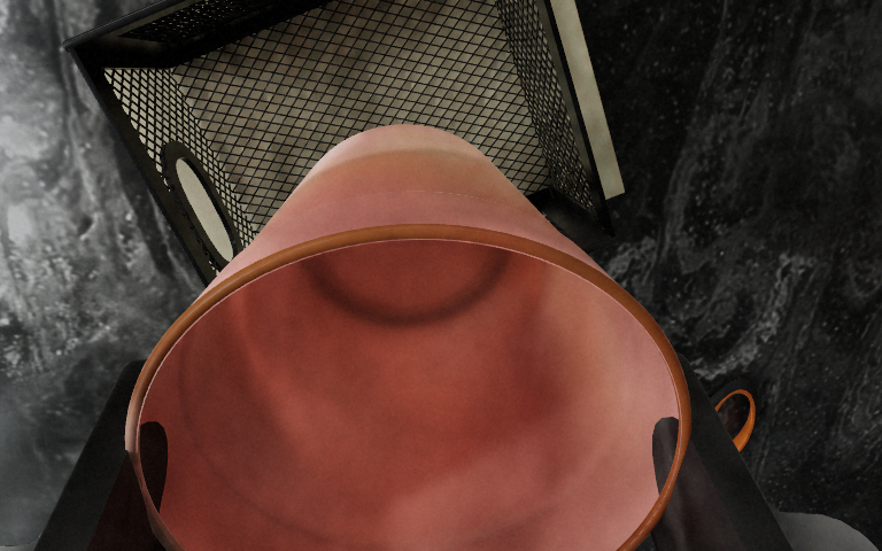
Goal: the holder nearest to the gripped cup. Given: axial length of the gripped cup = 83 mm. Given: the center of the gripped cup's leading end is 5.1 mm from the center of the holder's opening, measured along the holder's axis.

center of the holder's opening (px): (367, 151)
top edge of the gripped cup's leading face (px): (403, 123)
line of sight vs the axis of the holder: 8°
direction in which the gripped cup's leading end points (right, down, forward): [-0.07, -0.48, 0.88]
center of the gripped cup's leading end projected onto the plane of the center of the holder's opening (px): (405, 226)
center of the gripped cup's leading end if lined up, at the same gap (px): (367, 154)
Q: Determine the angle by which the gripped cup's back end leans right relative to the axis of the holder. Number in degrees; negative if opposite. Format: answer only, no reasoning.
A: -1
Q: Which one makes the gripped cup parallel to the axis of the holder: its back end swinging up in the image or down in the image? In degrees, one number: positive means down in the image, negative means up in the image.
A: -9
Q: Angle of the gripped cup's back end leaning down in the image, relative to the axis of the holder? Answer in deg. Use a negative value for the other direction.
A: 9
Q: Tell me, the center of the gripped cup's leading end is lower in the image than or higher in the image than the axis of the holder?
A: lower
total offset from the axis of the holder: 21.9 mm
